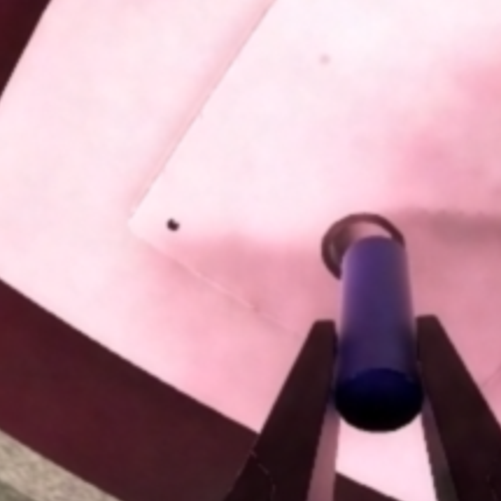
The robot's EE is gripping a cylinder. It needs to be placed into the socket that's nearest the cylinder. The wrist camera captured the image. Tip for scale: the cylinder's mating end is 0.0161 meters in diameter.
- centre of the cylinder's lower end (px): (376, 264)
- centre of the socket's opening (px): (363, 251)
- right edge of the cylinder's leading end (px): (410, 264)
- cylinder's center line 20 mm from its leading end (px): (376, 311)
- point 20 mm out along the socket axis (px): (362, 293)
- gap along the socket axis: 16.8 mm
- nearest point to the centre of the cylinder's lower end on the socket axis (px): (362, 286)
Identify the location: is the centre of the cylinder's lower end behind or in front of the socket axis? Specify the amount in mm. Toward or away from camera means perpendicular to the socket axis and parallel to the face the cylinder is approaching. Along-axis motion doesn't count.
6.3 mm in front
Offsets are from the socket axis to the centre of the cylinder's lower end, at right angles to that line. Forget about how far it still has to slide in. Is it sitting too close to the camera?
Yes
